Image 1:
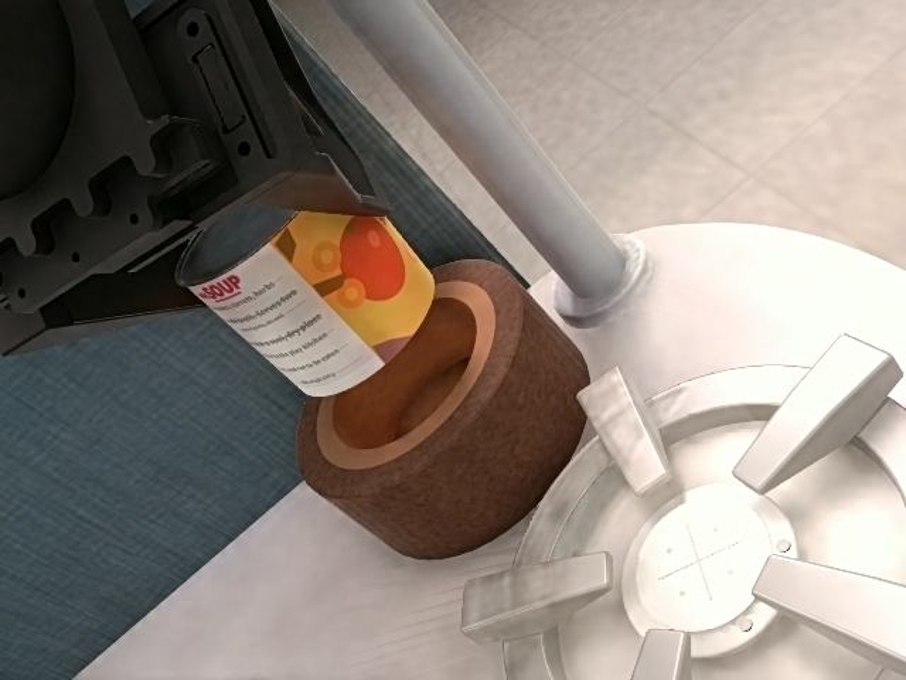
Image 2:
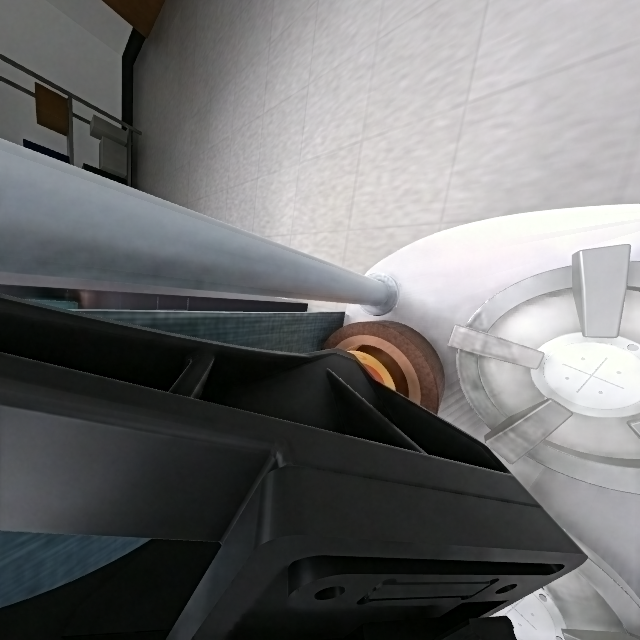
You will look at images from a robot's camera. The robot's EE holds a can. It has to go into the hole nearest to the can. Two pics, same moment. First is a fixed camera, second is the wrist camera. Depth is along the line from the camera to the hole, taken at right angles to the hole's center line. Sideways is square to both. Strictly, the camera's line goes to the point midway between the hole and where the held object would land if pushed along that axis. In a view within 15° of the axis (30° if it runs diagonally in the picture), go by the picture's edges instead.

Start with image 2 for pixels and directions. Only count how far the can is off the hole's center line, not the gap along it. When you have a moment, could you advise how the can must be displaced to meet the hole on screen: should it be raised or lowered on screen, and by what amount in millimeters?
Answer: Lowered, 2 mm
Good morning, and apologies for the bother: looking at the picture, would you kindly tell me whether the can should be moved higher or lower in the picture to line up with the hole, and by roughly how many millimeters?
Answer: Lower, by 2 mm
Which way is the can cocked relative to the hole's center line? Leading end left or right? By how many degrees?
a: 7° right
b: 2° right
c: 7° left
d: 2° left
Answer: b
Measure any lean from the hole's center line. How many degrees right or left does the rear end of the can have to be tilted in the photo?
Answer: 2° right.
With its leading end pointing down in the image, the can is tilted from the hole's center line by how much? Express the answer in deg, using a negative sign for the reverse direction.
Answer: 4
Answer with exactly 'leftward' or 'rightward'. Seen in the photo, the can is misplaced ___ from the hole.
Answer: rightward
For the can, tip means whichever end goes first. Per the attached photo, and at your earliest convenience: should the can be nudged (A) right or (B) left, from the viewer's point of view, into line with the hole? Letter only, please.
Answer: B
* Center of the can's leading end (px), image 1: (364, 328)
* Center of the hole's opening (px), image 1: (401, 370)
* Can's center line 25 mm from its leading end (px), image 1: (316, 278)
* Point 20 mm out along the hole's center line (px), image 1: (364, 336)
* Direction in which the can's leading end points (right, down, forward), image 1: [0.57, 0.65, 0.50]
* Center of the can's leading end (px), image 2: (355, 392)
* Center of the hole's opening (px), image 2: (365, 384)
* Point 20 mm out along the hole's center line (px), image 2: (354, 392)
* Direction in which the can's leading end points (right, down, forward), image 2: [0.62, 0.04, 0.78]
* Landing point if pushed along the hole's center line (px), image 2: (368, 382)
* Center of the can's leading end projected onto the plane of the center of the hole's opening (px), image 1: (408, 369)
